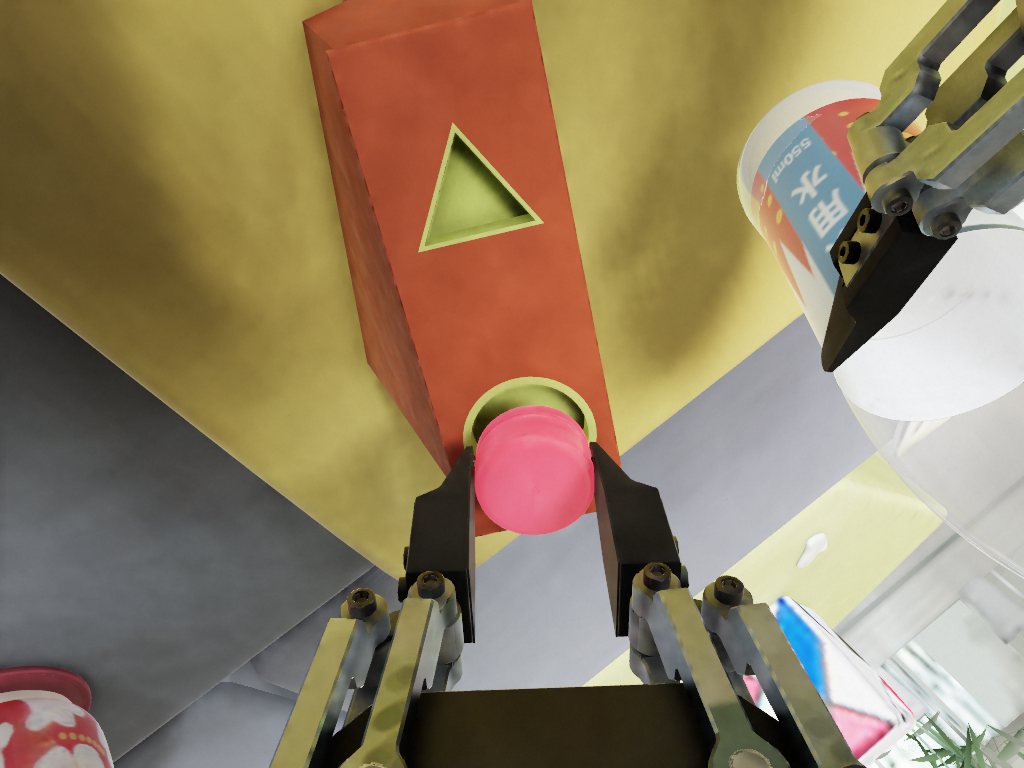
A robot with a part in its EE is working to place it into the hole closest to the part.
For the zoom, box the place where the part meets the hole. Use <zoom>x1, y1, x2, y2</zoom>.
<zoom>400, 280, 660, 540</zoom>
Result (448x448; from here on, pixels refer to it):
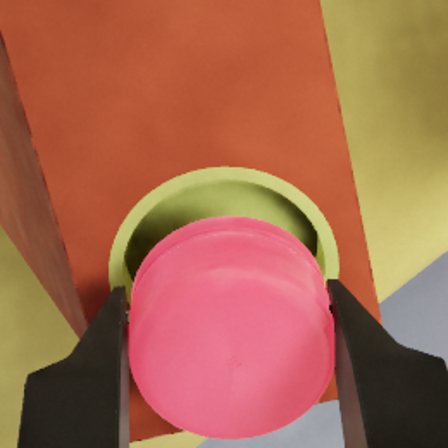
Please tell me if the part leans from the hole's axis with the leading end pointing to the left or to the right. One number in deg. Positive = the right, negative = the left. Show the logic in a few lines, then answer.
Leading end at (228,299)
10 mm back along its center line: (231,334)
If it were straight, that would be at (232,330)
The difference has a component of 0.9 px to the left
At about 6.38 px/mm, that's 0.9 / 6.38 = 0.1 mm
Its tail end leans asin(0.1 / 10) = 1° that way, so its leading end points to the right
Answer: +1
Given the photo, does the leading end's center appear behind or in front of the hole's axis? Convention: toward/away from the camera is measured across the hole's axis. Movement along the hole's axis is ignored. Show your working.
Leading end at (228,299), hole at (224,272)
Gap along the axis ≈ 13.6 mm
Pushed straight in, it lands at (223,261)
Its miss has a component of 11.2 px toward the viewer
Scale that way ≈ 5.12 px/mm
Offset = 11.2 / 5.12 = 2.2 mm
Answer: in front
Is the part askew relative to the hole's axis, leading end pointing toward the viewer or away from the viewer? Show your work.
Leading end at (228,299)
10 mm back along its center line: (231,334)
If it were straight, that would be at (232,330)
The difference has a component of 3.8 px away from the viewer
At about 5.54 px/mm, that's 3.8 / 5.54 = 0.7 mm
Its tail end leans asin(0.7 / 10) = 4° that way, so its leading end points toward the viewer
Answer: toward
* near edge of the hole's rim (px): (213,180)
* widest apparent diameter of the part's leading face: 194 px
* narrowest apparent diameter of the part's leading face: 163 px
